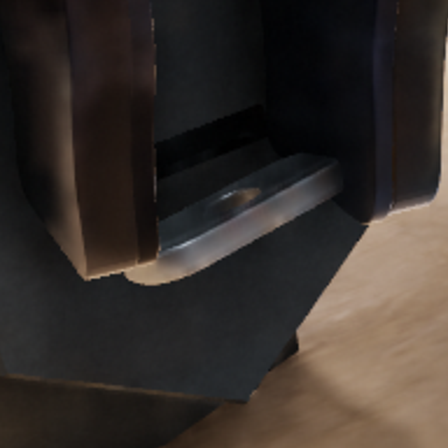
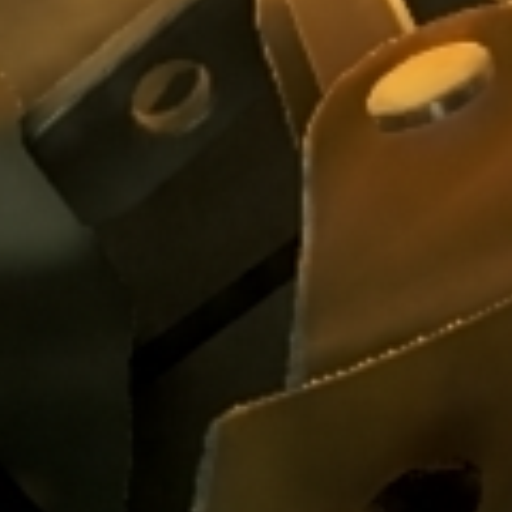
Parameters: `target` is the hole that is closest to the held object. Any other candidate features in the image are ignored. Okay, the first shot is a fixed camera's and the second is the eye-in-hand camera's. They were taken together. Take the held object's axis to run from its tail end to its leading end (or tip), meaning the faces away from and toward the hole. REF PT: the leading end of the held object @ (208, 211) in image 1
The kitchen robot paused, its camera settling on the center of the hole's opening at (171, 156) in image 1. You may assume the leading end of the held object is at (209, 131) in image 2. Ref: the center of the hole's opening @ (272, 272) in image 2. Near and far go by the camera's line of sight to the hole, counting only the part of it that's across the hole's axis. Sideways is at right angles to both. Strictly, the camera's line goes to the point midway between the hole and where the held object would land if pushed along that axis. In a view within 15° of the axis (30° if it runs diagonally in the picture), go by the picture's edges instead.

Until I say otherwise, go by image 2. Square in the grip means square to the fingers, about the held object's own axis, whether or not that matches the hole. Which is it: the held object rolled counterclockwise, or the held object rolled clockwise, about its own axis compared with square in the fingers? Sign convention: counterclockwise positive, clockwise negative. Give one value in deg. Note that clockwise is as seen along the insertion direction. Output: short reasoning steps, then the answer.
Across its leading end, its midline runs from (89, 230) to (329, 28)
Square in the fingers, that would run from (84, 209) to (340, 47)
So it's rolled about 13° counterclockwise
=> 13
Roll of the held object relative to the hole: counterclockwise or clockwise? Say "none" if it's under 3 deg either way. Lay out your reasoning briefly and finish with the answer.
Across its leading end, its midline runs from (89, 230) to (329, 28)
Matched to the hole, that would run from (87, 223) to (334, 34)
So it's rolled about 5° counterclockwise
=> Counterclockwise
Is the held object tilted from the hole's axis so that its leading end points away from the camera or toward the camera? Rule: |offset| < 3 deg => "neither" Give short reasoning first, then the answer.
If it were straight, the held object would be seen about 54° from end-on
It's seen about 56° from end-on
Its tail end leans 56 - 54 = 2° away from the camera, so its leading end points toward the camera
=> neither
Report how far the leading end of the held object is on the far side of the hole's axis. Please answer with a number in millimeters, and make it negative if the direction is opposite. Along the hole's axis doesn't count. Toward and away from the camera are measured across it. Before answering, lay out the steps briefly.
Image 2: leading end at (209, 131), hole at (272, 272)
Image 1: leading end at (208, 211), hole at (171, 156)
Let g be the gap along the axis, d the offset away from image 2's camera, and s the offset to the right in image 2
s ≈ 3.9 mm
In image 2 it looks 9.8 mm out along the axis: 0.75 g + 0.66 d - 0.02 s = 9.8
In image 1 it looks 5.2 mm across the axis (down is positive): 0.87 d + 0.5 s = 5.2
Solving: g = 9.9 mm, d = 3.7 mm
=> 3.7
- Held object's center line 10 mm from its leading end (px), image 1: (267, 216)
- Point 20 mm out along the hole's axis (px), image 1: (280, 154)
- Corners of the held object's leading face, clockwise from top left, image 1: (109, 246), (290, 151), (300, 179), (121, 275)
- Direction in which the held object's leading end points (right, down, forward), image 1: [-0.56, -0.12, 0.82]
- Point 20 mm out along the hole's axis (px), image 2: (99, 106)
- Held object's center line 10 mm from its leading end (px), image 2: (121, 40)
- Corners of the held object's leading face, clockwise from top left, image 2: (84, 219), (321, 19), (337, 37), (95, 242)
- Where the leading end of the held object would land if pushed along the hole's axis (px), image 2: (287, 209)
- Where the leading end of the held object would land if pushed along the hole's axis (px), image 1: (159, 209)
